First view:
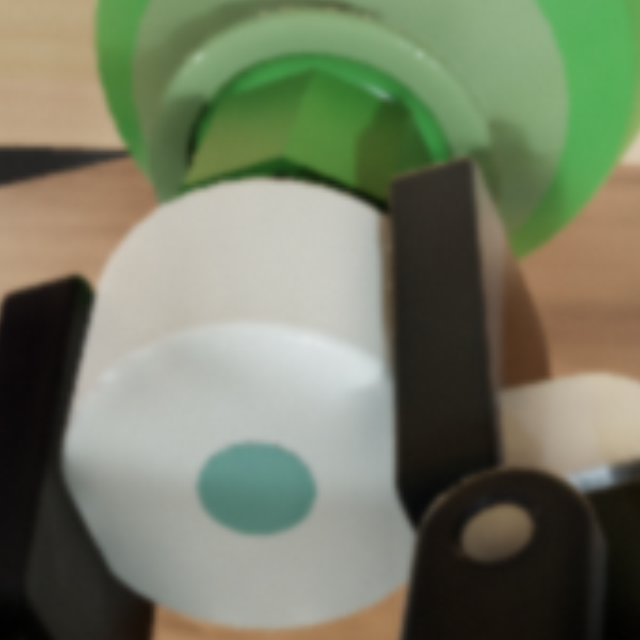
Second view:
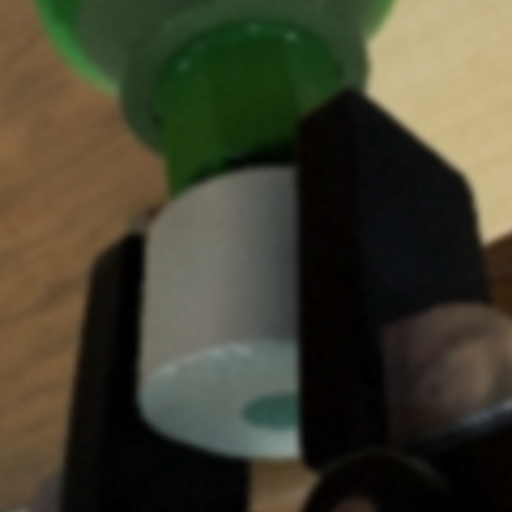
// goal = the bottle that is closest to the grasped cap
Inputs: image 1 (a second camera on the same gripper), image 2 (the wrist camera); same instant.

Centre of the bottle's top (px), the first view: x=285, y=281
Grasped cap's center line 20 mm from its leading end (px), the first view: x=257, y=483
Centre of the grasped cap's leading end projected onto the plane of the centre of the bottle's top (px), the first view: x=285, y=284
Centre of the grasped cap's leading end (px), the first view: x=272, y=324
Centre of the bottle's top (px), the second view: x=270, y=204
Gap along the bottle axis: 6 mm
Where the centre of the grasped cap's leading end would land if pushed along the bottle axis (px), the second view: x=269, y=203
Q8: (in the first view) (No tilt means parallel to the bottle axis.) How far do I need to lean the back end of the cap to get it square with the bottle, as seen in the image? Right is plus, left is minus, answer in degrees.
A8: -8°
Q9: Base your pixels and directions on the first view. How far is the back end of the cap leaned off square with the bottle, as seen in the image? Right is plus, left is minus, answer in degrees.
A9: 8°
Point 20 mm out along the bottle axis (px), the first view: x=238, y=419
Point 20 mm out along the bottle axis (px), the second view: x=302, y=352
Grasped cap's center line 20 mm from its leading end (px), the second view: x=285, y=407
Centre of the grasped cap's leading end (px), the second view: x=278, y=245
